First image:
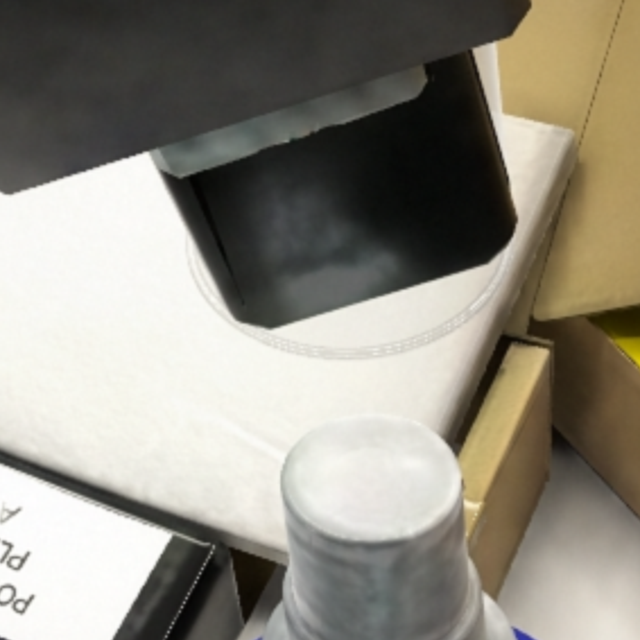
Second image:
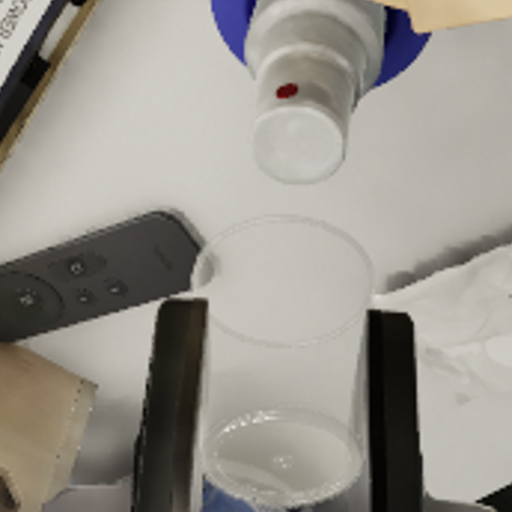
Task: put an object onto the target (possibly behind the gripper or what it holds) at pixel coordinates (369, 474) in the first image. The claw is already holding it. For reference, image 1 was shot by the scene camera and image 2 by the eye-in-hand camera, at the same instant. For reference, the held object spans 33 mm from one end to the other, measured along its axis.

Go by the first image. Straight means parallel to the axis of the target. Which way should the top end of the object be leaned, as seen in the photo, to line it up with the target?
Left
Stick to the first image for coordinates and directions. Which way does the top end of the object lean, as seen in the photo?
Right
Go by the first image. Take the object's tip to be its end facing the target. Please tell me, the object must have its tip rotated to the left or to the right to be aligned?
To the right.
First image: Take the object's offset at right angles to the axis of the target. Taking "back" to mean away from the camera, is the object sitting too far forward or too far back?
too far forward
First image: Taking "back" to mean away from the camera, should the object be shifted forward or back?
back
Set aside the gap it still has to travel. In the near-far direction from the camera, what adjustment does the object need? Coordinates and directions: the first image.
Move it farther from the camera.
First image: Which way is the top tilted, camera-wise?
Toward the camera.
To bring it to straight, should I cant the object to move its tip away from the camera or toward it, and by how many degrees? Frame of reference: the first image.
Tip toward the camera, 6°
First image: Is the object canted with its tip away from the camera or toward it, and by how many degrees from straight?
Tip away from the camera, 6°
